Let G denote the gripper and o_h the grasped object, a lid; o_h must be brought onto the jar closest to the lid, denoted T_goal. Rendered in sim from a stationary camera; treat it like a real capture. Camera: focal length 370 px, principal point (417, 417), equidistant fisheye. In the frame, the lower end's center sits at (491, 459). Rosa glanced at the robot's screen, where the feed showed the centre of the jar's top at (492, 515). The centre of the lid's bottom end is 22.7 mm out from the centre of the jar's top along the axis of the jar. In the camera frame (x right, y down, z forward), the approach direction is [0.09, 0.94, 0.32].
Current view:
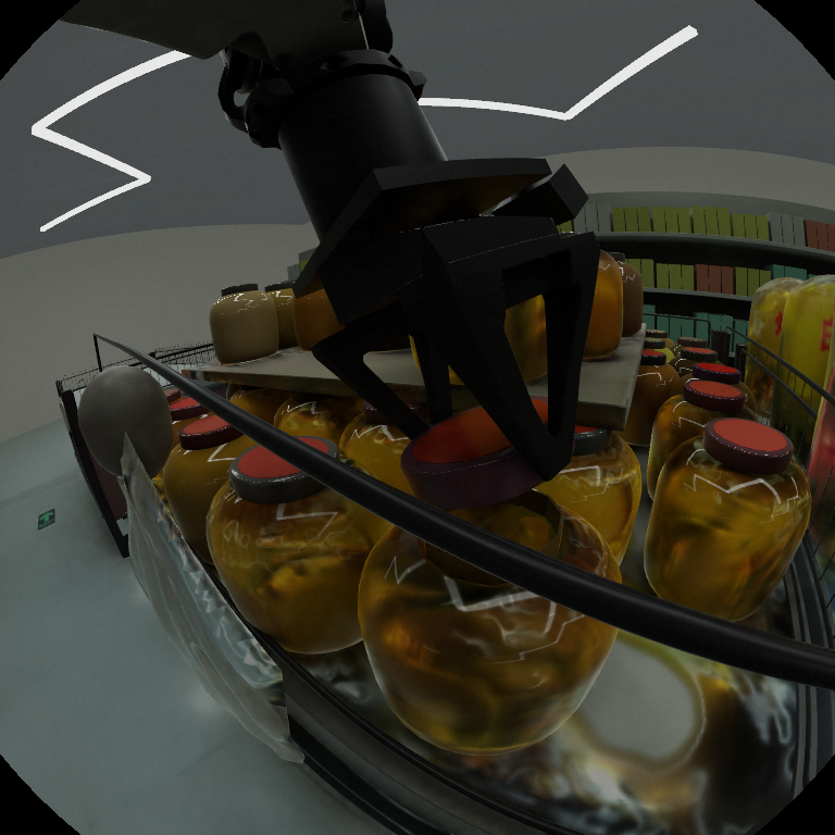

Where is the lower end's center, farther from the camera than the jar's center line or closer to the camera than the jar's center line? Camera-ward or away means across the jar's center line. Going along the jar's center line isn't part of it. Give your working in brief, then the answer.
Lower end at (491, 459), jar at (492, 515)
Gap along the axis ≈ 22.7 mm
Pushed straight on, it lands at (491, 505)
Its miss has a component of 10.4 px farther from the camera
Scale that way ≈ 1.25 px/mm
Offset = 10.4 / 1.25 = 8.3 mm
Answer: Farther

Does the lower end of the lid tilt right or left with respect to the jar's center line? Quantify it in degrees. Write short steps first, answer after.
Lower end at (491, 459)
10 mm back along its center line: (484, 438)
If it were straight, that would be at (491, 437)
The difference has a component of 6.6 px left
At about 2.42 px/mm, that's 6.6 / 2.42 = 2.7 mm
Its top leans asin(2.7 / 10) = 16° that way, so its lower end points right
Answer: 16° right

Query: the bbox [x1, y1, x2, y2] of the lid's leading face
[411, 423, 575, 509]

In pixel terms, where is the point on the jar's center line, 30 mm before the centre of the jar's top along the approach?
(492, 452)

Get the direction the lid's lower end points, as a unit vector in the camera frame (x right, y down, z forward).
[0.34, 0.91, 0.23]

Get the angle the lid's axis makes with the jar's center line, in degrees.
16
